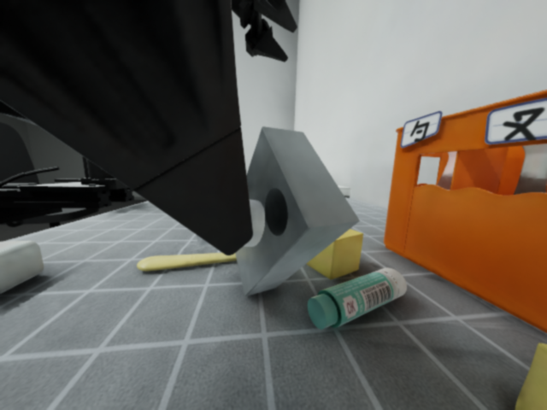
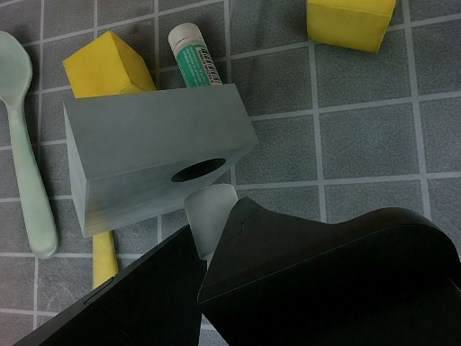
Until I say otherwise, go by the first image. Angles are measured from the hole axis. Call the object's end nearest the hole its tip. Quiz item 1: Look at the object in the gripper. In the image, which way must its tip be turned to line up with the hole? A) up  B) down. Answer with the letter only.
A

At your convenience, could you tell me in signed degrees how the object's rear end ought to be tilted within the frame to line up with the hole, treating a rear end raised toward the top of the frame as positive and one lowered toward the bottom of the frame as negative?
-10°

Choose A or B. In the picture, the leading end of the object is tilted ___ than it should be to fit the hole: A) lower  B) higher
A

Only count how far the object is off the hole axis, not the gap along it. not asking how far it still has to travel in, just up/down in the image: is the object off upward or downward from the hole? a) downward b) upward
a

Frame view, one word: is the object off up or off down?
down

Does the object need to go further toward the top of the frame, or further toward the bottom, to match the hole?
Further toward the top

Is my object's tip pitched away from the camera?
Yes.

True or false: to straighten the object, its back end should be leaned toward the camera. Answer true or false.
false

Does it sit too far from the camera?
Yes.

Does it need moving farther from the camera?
No.

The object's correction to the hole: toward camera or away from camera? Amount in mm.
Toward camera, 2.3 mm.
